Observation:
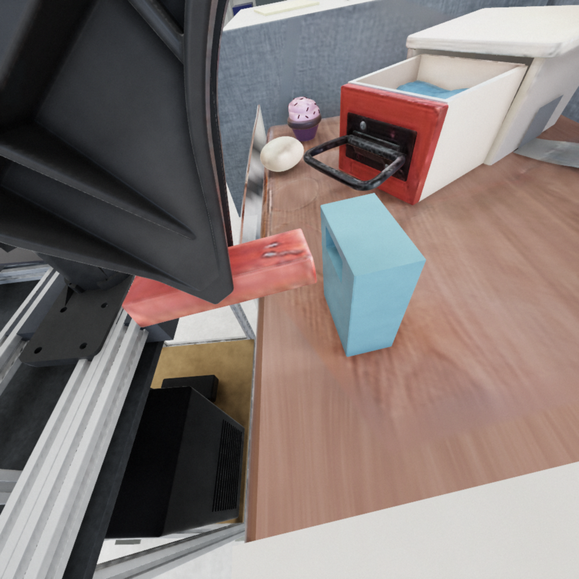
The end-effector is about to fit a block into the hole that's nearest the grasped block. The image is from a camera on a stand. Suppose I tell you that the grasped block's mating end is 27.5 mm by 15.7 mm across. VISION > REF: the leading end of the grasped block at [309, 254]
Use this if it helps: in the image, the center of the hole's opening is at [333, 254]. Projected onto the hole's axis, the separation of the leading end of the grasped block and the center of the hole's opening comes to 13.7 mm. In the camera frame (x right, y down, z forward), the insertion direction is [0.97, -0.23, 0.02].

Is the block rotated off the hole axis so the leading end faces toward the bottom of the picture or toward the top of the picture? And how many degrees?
1° up
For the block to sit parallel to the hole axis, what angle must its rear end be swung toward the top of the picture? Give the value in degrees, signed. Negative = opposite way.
+1
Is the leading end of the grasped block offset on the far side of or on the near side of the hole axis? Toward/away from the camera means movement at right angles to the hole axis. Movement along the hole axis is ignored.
Near side
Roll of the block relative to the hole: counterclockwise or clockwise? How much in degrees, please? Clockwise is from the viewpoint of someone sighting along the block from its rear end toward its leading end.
9° counterclockwise
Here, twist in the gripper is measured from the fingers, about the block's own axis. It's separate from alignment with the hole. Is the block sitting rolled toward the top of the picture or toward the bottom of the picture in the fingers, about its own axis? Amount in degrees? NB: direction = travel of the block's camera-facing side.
2° up
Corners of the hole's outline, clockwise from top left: [325, 224], [342, 261], [341, 284], [326, 248]
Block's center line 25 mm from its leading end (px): [259, 267]
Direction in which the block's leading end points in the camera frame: [0.97, -0.25, -0.02]
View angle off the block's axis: 85°
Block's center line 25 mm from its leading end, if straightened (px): [259, 265]
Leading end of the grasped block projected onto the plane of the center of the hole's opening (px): [336, 247]
